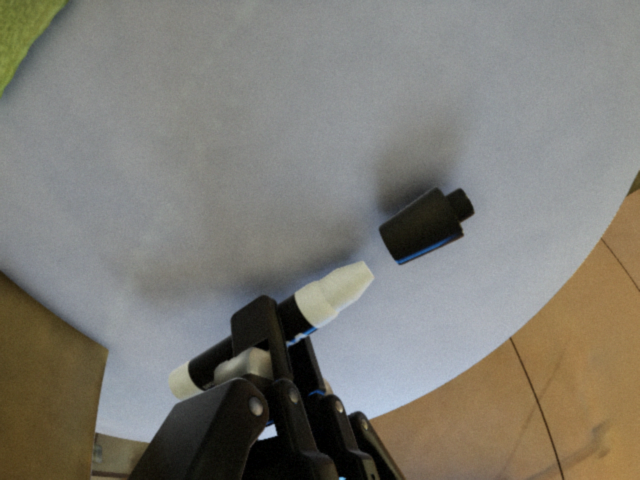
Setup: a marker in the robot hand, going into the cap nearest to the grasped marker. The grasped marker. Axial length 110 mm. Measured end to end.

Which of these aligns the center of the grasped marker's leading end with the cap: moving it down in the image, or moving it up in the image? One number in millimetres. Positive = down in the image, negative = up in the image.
-3.8
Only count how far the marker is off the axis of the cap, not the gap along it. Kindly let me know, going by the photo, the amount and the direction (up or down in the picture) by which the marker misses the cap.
Down, 3.8 mm
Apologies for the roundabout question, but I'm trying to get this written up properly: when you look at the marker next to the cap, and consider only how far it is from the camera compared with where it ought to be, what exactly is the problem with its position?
It's too far from the camera
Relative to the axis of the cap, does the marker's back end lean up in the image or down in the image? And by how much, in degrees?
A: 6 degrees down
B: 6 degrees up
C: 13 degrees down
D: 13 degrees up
A
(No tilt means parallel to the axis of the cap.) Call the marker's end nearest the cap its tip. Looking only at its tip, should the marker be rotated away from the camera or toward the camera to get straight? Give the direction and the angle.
Toward the camera, 12°
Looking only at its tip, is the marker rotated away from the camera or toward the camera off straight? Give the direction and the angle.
Away from the camera, 12°
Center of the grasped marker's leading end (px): [368, 269]
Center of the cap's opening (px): [390, 245]
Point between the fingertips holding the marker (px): [268, 318]
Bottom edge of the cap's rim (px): [400, 264]
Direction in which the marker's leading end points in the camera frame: [0.81, -0.57, -0.13]
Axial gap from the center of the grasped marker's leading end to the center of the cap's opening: 13.2 mm
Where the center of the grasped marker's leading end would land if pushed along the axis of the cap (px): [398, 252]
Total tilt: 13 degrees
